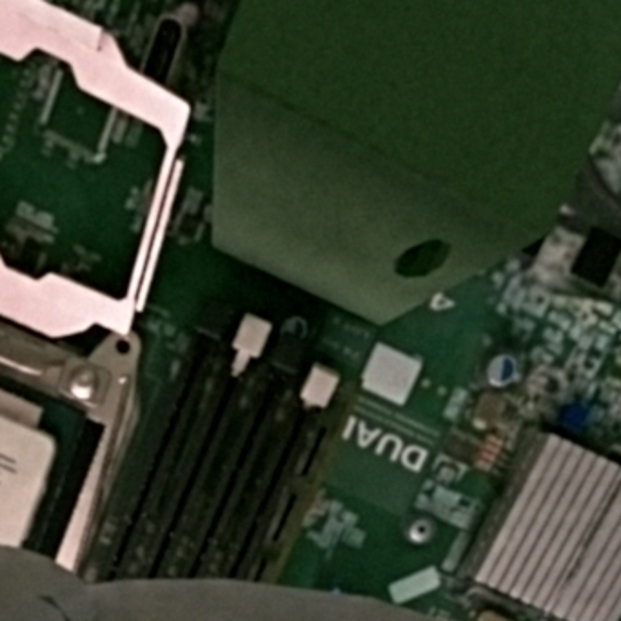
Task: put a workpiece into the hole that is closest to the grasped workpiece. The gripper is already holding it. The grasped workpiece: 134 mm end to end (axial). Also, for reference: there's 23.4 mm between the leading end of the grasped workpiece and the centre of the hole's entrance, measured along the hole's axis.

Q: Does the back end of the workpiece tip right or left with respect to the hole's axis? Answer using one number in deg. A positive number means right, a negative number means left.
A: 0

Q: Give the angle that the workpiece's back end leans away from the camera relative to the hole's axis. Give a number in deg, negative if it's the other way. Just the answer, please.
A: -6

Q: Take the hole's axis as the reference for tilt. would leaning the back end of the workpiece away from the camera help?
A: yes

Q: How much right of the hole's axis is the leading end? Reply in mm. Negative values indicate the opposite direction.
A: -2.7

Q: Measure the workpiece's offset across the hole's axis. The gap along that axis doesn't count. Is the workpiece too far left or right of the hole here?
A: left

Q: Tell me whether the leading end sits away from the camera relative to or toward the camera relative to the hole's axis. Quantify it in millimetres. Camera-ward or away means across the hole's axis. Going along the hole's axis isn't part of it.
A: Away, 2.7 mm

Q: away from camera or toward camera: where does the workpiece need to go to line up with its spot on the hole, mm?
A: toward camera, 2.7 mm
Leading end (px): [347, 386]
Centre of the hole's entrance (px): [420, 260]
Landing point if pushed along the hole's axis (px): [405, 257]
